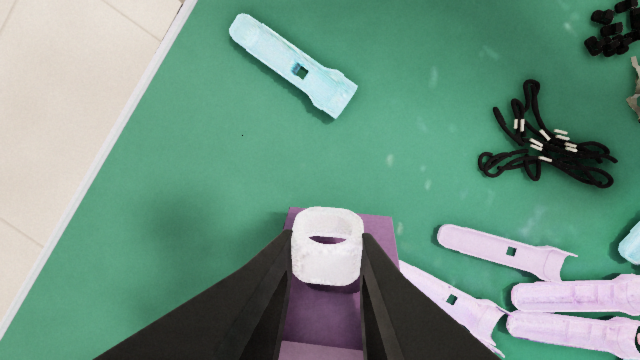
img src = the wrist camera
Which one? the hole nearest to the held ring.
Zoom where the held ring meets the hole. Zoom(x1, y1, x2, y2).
zoom(250, 190, 420, 360)
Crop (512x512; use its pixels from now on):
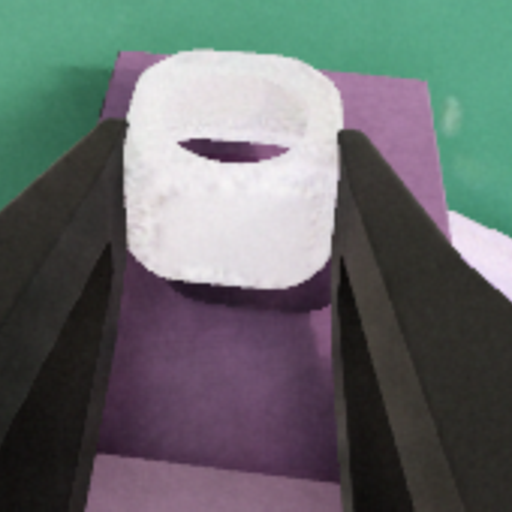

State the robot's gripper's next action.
Shift the held ring 3 mm right and 10 mm away from the camera. Then slide it straight in.
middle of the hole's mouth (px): (254, 225)
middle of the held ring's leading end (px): (231, 203)
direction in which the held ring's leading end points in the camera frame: [-0.02, 0.85, 0.52]
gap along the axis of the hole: 14 mm
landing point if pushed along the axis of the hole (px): (224, 276)
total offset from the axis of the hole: 10 mm
